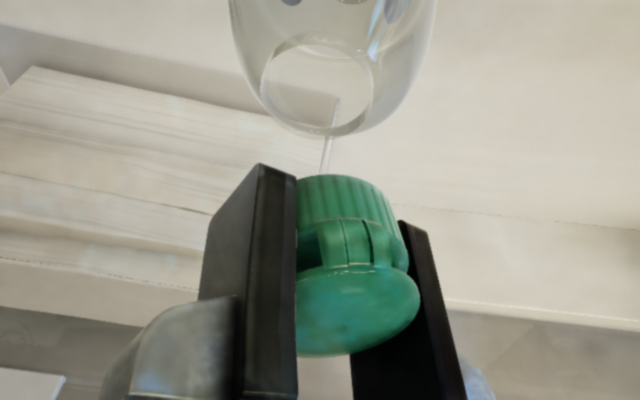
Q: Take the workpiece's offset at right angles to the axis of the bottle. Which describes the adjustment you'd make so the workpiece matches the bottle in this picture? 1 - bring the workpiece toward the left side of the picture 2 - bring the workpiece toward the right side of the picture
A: 1
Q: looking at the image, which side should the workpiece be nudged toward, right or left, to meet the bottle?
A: left
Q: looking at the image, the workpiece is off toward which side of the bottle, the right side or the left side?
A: the right side
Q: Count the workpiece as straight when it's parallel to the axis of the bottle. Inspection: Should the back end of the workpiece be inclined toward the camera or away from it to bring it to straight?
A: The back end should be inclined 6° away from the camera.
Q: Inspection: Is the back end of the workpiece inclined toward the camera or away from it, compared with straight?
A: The back end is inclined 6° toward the camera.
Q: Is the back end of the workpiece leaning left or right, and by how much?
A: Right, 14°
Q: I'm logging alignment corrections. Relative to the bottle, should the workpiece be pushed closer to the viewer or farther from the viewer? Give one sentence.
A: It should be pushed closer to the viewer.
